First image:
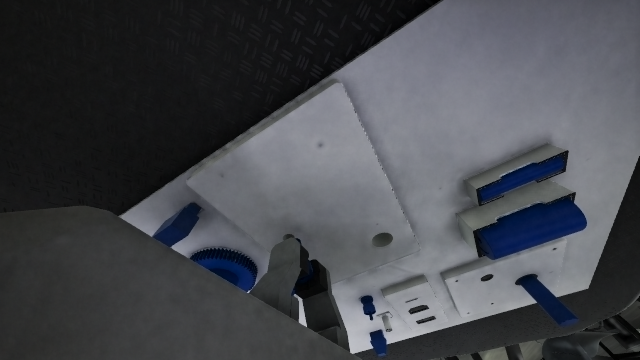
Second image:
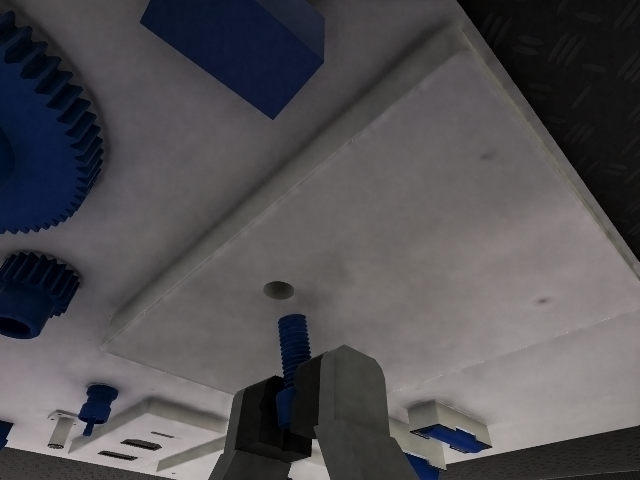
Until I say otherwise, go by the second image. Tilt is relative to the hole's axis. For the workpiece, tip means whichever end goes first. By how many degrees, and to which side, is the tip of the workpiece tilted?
10° to the left
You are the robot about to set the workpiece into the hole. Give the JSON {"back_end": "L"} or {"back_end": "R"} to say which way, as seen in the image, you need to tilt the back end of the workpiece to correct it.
{"back_end": "L"}
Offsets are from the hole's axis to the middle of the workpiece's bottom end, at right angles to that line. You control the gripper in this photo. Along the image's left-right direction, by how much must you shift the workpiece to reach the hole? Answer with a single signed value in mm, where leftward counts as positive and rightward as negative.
+4.5 mm
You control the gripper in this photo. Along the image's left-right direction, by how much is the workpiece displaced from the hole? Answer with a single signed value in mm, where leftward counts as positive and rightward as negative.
-4.5 mm
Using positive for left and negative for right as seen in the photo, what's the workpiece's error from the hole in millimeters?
-4.5 mm
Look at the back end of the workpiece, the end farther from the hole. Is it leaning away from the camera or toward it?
Away
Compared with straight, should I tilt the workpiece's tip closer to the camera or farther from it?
Farther from the camera.
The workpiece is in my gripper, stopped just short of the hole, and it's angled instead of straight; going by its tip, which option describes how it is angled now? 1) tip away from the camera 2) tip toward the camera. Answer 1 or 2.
2
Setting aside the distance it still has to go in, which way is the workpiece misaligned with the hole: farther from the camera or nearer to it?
Farther
